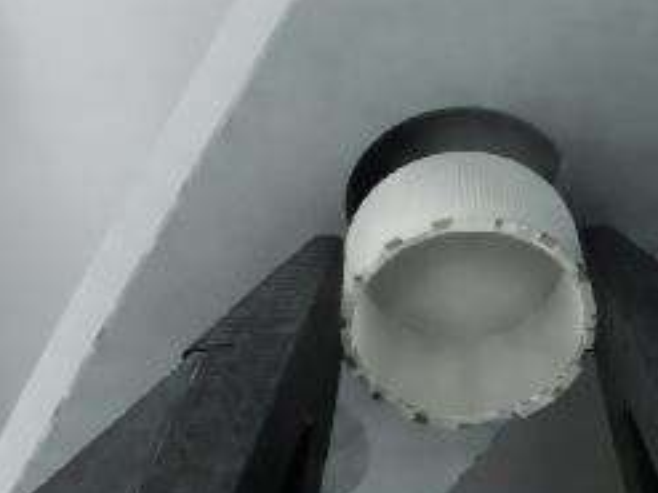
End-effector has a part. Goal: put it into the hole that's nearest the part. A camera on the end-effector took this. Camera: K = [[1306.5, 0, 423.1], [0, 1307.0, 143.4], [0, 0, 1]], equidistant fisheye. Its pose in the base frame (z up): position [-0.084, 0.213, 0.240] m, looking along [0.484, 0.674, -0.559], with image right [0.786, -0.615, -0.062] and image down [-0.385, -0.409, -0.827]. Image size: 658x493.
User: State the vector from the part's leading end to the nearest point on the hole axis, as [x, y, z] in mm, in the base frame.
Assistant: [0.4, -0.3, 0.1]

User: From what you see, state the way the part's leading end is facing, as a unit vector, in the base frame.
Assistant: [0.59, 0.80, -0.10]

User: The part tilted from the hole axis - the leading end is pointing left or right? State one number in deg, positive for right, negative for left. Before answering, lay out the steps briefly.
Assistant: Leading end at [461, 247]
10 mm back along its center line: [465, 291]
If it were straight, that would be at [467, 298]
The difference has a component of 1.0 px left
At about 8.16 px/mm, that's 1.0 / 8.16 = 0.1 mm
Its tail end leans asin(0.1 / 10) = 1° that way, so its leading end points right
=> +1

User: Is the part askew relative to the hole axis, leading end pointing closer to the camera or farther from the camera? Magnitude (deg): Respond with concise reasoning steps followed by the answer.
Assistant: Leading end at [461, 247]
10 mm back along its center line: [465, 291]
If it were straight, that would be at [467, 298]
The difference has a component of 6.1 px closer to the camera
At about 6.17 px/mm, that's 6.1 / 6.17 = 1.0 mm
Its tail end leans asin(1.0 / 10) = 6° that way, so its leading end points farther from the camera
=> farther, 6 degrees

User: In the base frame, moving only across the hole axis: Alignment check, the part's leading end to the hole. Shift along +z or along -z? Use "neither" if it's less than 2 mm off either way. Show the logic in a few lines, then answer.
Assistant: Move right ≈ 0.5 mm, along [0.82, -0.58, 0.05]
Move farther from the camera ≈ -0.1 mm, along [0.04, -0.03, -1.00]
z: 0.5 × 0.05 + -0.1 × -1.0 = 0.1 mm
=> neither

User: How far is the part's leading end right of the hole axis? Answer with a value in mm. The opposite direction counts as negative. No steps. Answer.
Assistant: -0.5
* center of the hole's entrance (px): [459, 204]
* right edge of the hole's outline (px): [573, 190]
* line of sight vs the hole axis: 37 degrees
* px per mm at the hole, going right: 7.4
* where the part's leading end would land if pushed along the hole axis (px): [456, 204]
